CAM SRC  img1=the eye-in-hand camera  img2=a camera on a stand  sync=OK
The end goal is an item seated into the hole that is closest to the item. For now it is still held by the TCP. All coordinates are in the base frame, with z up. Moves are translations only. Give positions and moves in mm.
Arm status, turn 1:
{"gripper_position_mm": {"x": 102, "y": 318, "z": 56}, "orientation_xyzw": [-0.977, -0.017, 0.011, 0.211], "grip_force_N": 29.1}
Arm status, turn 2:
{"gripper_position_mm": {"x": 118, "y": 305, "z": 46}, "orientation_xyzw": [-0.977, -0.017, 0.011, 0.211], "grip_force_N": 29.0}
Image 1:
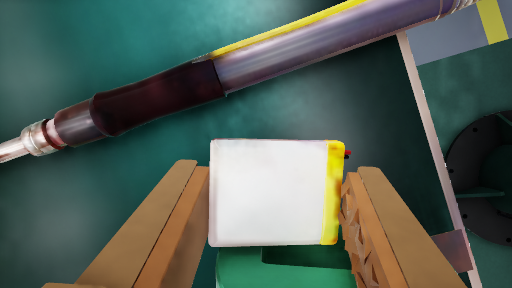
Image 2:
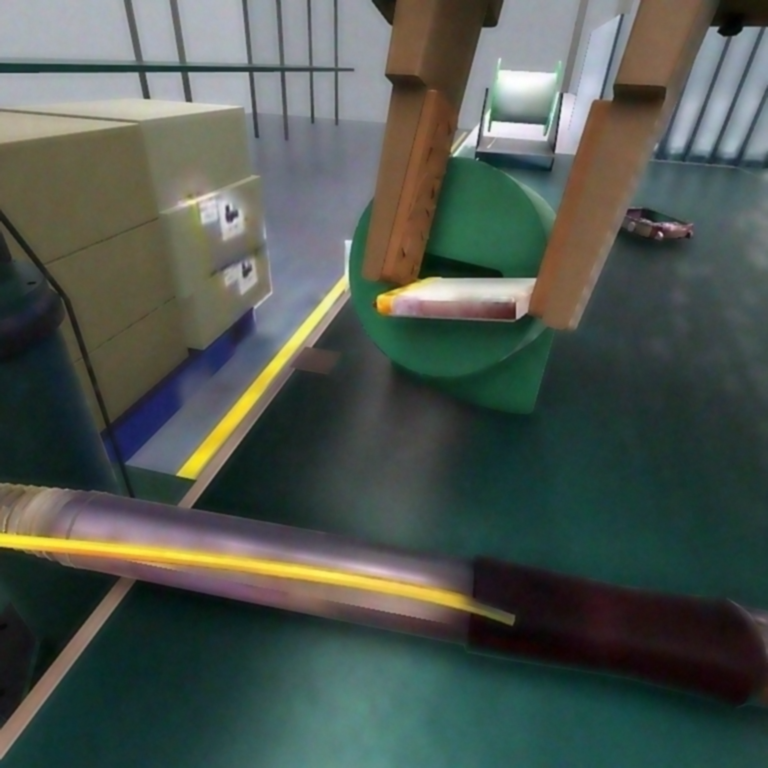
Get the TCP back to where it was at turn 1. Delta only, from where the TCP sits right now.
{"x": -16, "y": 13, "z": 10}
